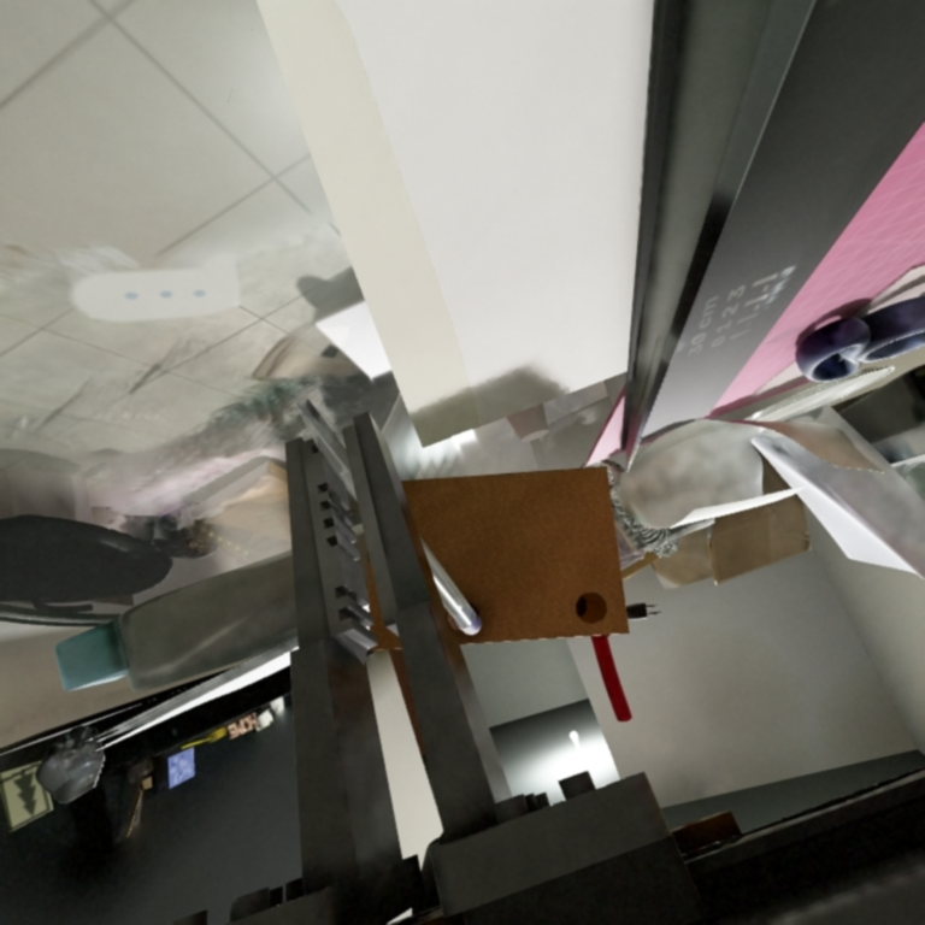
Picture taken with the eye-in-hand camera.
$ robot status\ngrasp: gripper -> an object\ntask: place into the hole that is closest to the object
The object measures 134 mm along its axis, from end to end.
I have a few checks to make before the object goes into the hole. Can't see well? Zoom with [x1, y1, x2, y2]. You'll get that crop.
[410, 560, 540, 690]
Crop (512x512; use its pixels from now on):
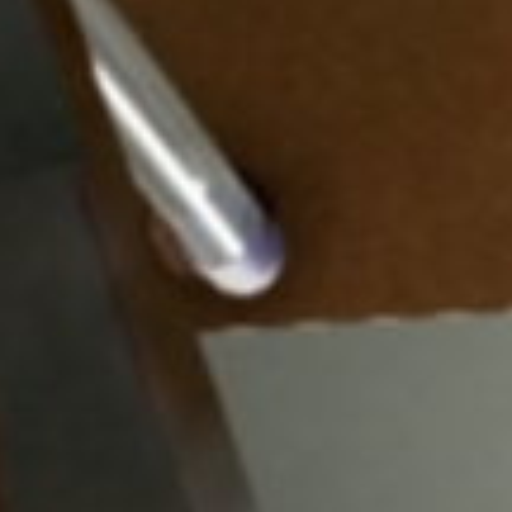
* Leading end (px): (245, 254)
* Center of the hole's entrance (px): (213, 222)
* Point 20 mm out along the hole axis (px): (207, 232)
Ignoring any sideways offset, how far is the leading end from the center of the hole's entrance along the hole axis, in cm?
Hard to tell when looking along the axis: probably 0.00 to 0.60 cm. A side view would settle it.
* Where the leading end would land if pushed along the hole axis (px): (246, 253)
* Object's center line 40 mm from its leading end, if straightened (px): (239, 284)
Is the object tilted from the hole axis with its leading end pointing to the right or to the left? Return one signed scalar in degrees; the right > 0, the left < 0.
13
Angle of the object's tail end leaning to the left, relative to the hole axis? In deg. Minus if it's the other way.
13
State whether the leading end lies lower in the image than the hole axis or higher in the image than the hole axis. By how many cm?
Lower, 0.29 cm
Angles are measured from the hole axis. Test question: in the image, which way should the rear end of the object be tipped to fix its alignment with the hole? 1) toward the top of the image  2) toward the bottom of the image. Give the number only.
2
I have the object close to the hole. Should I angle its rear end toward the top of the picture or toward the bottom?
Bottom
